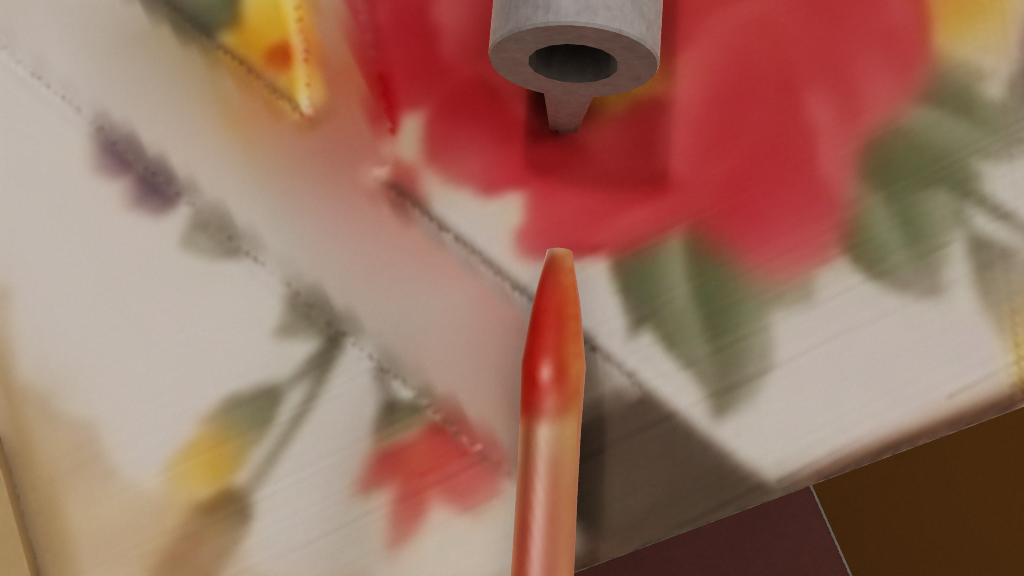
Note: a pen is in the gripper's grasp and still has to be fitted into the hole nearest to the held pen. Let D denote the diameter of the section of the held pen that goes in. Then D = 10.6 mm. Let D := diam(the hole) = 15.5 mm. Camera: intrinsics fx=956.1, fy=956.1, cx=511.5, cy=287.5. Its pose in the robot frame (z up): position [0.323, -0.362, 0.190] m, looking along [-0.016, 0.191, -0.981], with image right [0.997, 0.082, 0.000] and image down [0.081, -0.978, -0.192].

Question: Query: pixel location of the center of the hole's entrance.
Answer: (573,64)
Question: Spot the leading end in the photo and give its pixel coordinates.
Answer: (559,251)
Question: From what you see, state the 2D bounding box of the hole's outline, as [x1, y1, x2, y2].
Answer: [528, 43, 618, 83]
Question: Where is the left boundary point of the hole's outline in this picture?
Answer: (527,61)
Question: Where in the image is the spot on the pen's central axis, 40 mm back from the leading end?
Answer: (547,491)
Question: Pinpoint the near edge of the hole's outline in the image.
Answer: (574,44)
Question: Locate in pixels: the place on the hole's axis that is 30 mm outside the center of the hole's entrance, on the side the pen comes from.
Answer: (560,231)
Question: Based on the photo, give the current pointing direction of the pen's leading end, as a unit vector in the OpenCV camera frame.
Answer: [0.06, -0.97, 0.23]
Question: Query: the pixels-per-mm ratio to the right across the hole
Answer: 5.8
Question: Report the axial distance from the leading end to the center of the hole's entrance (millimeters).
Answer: 32.8 mm
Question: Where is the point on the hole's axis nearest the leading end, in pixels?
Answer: (559,247)
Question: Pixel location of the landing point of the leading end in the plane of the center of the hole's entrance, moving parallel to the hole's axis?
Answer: (573,70)
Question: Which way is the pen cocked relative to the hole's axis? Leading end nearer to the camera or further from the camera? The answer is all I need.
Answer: further
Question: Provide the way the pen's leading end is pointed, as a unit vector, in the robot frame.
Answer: [-0.02, 1.00, -0.04]
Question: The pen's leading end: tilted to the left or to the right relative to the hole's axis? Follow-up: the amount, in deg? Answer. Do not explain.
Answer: left, 1.3°
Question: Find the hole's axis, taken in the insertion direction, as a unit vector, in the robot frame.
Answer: [0.00, 1.00, 0.00]
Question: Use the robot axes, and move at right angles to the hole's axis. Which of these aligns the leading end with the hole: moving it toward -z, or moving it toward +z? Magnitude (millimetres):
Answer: +z, 2.7 mm
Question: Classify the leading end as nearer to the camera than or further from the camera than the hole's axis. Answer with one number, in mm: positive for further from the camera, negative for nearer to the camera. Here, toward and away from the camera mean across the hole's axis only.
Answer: 2.7
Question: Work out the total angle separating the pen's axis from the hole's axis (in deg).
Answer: 2.8°
